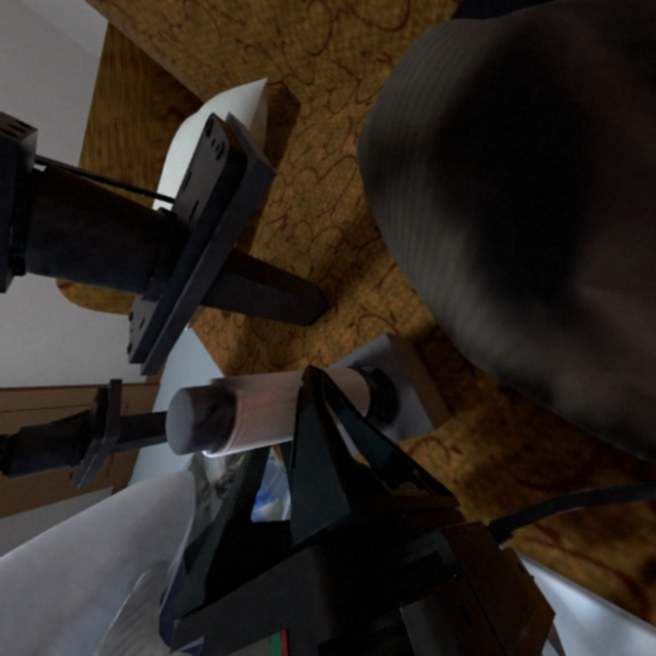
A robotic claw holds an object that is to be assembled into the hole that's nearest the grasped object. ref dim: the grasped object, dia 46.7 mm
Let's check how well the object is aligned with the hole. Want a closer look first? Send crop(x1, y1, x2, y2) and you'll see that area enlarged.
crop(40, 260, 410, 630)
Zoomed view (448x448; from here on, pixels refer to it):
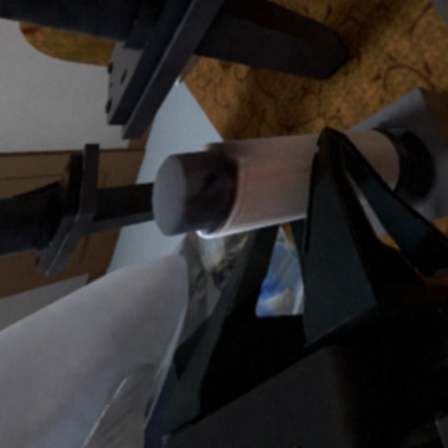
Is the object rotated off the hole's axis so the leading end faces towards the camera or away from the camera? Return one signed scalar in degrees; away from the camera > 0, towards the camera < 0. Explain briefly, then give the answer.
If it were straight, the object would be seen about 34° from end-on
It's seen about 30° from end-on
Its back end leans 34 - 30 = 4° towards the camera, so its leading end points away from the camera
Answer: 4
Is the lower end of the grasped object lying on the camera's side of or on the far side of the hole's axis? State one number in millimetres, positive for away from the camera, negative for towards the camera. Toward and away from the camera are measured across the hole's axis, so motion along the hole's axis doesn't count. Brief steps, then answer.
Leading end at (376, 163), hole at (397, 166)
Gap along the axis ≈ 2.1 mm
Pushed straight in, it lands at (378, 162)
Its miss has a component of 17.6 px away from the camera
Scale that way ≈ 1.29 px/mm
Offset = 17.6 / 1.29 = 13.6 mm
Answer: 13.6
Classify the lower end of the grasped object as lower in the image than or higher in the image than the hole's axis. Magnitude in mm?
Higher, 4.4 mm
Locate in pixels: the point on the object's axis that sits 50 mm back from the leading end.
(329, 170)
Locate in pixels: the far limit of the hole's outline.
(366, 171)
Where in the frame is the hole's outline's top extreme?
(389, 129)
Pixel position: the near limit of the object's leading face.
(408, 157)
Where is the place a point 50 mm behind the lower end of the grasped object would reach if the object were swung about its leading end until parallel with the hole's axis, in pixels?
(323, 171)
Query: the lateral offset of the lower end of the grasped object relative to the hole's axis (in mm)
14.4 mm
